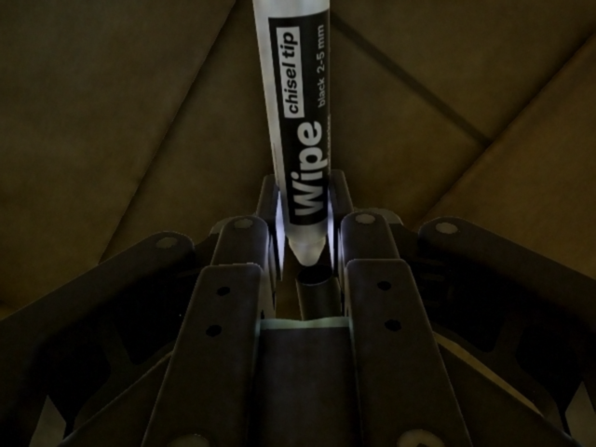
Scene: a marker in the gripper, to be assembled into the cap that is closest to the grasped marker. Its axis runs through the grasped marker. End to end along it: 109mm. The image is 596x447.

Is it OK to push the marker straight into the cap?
Not yet. Tilt the marker's rear end 6.4° left and 18.6° to the far side, pivoting on its leading end. Move the marker 1.3 mm right and 4.7 mm to the near side. Then guide it straight in.
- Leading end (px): [308, 258]
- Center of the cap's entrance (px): [315, 274]
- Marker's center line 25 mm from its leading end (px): [305, 211]
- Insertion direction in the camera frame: [0.21, 0.90, 0.38]
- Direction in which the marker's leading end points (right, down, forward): [0.06, 0.75, 0.65]
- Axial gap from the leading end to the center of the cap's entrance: 5.0 mm
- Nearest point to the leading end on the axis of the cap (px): [312, 263]
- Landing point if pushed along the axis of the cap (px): [310, 269]
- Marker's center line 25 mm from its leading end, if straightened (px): [295, 203]
